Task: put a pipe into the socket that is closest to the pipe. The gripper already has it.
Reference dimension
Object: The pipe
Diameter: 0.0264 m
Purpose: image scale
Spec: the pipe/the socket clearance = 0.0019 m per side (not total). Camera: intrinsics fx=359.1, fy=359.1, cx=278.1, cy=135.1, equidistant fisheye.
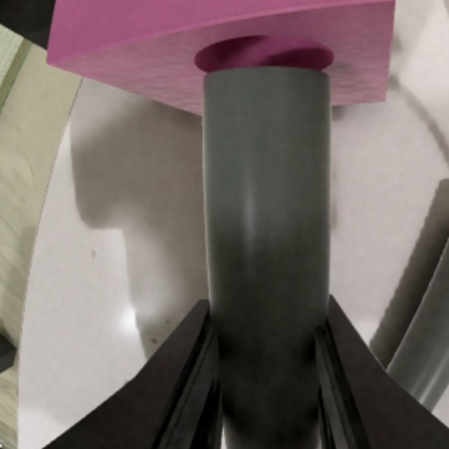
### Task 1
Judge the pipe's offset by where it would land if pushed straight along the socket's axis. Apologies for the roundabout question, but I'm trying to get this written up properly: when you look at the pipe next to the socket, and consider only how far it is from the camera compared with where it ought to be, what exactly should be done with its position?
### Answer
Move it farther from the camera
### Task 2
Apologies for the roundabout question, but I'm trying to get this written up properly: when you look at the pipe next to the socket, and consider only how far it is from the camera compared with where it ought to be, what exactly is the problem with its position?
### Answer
It's too close to the camera
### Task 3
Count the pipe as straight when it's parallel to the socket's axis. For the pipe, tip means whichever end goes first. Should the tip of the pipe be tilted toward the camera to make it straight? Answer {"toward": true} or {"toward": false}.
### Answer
{"toward": false}
